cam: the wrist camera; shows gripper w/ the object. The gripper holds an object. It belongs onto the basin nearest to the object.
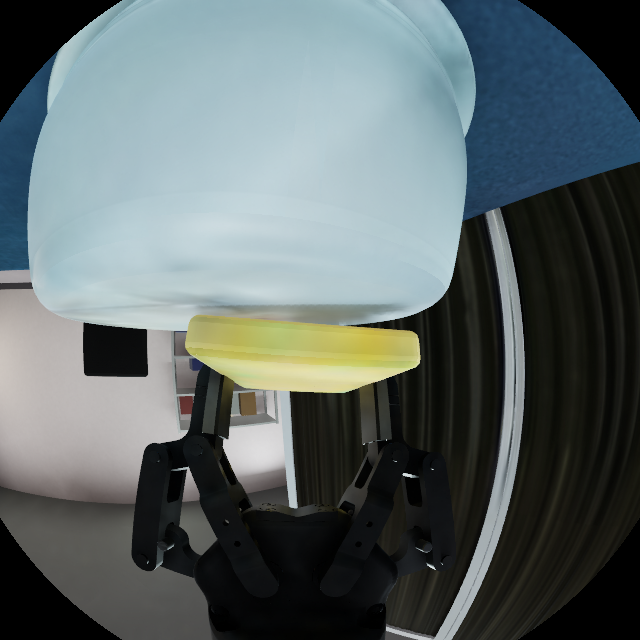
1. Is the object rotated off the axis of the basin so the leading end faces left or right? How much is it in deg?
6° right
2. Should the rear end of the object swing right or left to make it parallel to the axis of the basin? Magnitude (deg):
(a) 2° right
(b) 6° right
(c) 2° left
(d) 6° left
b
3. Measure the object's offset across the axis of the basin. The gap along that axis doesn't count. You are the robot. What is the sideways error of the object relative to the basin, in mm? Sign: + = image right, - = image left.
+28.1 mm
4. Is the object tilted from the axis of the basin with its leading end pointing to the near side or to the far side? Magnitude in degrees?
14° to the far side
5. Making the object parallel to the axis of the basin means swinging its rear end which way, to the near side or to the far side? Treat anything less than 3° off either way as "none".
far side
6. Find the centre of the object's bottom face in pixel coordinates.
(299, 357)
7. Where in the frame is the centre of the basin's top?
(239, 321)
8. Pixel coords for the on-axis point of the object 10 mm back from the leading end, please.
(298, 378)
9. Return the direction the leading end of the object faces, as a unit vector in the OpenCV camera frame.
[0.02, -0.94, 0.35]
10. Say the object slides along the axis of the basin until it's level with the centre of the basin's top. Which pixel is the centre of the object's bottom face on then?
(298, 319)
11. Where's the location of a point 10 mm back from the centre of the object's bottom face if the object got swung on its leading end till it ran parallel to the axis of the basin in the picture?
(300, 378)
